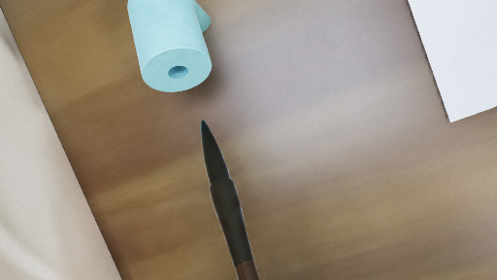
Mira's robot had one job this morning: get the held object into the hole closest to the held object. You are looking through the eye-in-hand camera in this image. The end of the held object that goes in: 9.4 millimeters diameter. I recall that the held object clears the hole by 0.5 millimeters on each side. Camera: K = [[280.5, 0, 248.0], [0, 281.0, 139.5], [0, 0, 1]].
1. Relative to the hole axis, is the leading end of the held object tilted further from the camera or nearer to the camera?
further

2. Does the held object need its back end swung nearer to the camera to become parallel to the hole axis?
no

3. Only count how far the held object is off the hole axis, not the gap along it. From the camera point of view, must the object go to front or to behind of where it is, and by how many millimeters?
To front, 9.2 mm

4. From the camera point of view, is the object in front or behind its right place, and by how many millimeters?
Behind, 9.2 mm
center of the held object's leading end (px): (202, 120)
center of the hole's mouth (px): (178, 72)
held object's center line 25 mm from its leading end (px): (214, 160)
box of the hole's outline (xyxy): [167, 65, 188, 78]
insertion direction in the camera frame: [-0.30, -0.89, 0.34]
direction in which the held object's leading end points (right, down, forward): [-0.31, -0.78, 0.54]

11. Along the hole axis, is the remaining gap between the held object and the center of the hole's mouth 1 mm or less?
no
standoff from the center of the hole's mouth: 25.8 mm
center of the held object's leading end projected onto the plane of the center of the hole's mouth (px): (191, 79)
